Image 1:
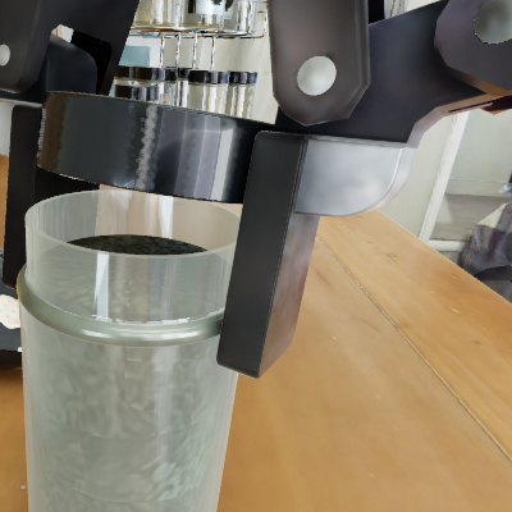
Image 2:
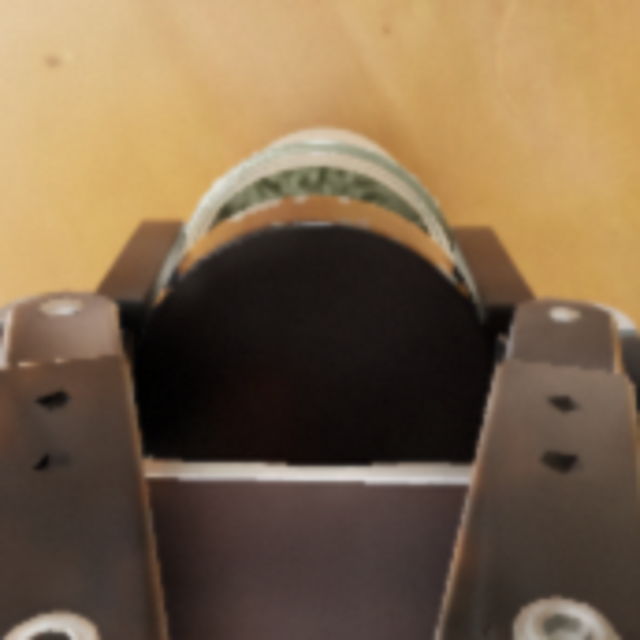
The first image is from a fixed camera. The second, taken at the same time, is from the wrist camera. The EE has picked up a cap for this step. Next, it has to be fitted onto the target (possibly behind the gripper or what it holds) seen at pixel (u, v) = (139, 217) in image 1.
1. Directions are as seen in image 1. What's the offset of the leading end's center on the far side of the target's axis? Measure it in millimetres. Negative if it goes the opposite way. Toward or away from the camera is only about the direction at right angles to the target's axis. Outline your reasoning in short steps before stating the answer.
Image 1: leading end at [158, 181], target at [139, 217]
Image 2: leading end at [317, 353], target at [316, 298]
Let g be the gap along the axis, d the offset away from image 1's camera, and s the offset to the right in image 1
s ≈ 3.1 mm
In image 1 it looks 6.8 mm out along the axis: 0.96 g + 0.29 d - 0.01 s = 6.8
In image 2 it looks 7.3 mm out along the axis: 0.22 g + 0.81 d + 0.55 s = 7.3
Solving: g = 5.5 mm, d = 5.4 mm
So: 5.4
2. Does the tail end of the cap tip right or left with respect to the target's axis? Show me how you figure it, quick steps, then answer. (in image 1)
Leading end at [158, 181]
10 mm back along its center line: [167, 125]
If it were straight, that would be at [162, 125]
The difference has a component of 5.1 px right
At about 5.59 px/mm, that's 5.1 / 5.59 = 0.9 mm
Its tail end leans asin(0.9 / 10) = 5° that way, so its leading end points left
So: Right
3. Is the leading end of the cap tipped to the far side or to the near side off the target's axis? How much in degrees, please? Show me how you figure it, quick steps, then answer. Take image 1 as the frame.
If it were straight, the cap would be seen about 77° from end-on
It's seen about 85° from end-on
Its tail end leans 85 - 77 = 8° to the far side, so its leading end points to the near side
So: Near side, 8°
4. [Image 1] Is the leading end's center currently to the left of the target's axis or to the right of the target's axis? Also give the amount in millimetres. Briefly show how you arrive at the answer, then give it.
Leading end at [158, 181], target at [139, 217]
Gap along the axis ≈ 5.4 mm
Pushed straight on, it lands at [156, 209]
Its miss has a component of 16.7 px right
Scale that way ≈ 5.42 px/mm
Offset = 16.7 / 5.42 = 3.1 mm
So: Right, 3.1 mm
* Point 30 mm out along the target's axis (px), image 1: [149, 32]
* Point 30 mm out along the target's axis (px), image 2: [312, 360]
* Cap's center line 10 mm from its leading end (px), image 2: [314, 388]
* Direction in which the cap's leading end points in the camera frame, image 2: [0.00, -0.23, 0.97]
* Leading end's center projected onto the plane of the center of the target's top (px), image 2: [317, 342]
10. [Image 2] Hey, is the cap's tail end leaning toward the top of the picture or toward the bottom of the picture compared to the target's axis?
Down
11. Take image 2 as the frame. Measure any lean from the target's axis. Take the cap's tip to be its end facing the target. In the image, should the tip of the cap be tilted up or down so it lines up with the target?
down
